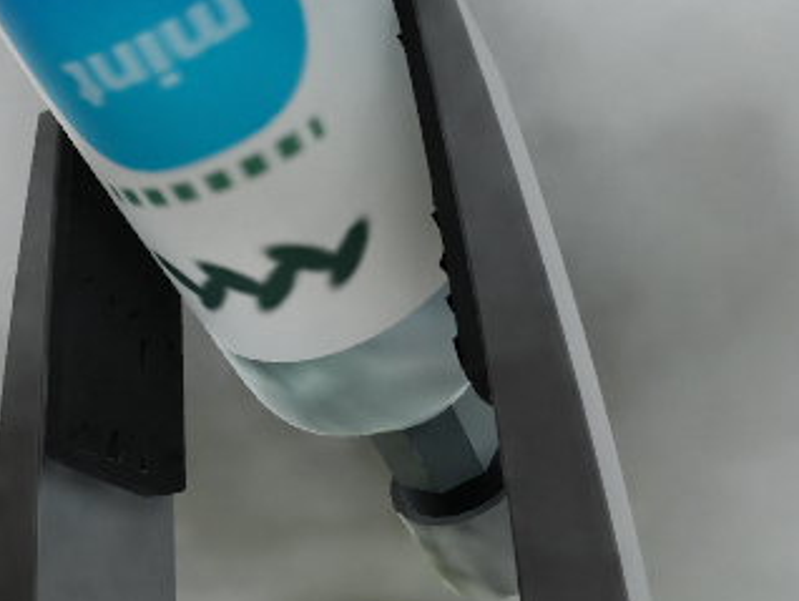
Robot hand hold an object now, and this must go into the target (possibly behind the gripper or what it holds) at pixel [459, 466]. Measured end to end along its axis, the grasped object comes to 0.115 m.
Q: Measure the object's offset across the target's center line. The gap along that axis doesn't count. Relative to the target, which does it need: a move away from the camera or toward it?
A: toward
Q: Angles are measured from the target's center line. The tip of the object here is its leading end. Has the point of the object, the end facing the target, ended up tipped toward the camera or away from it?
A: Away from it
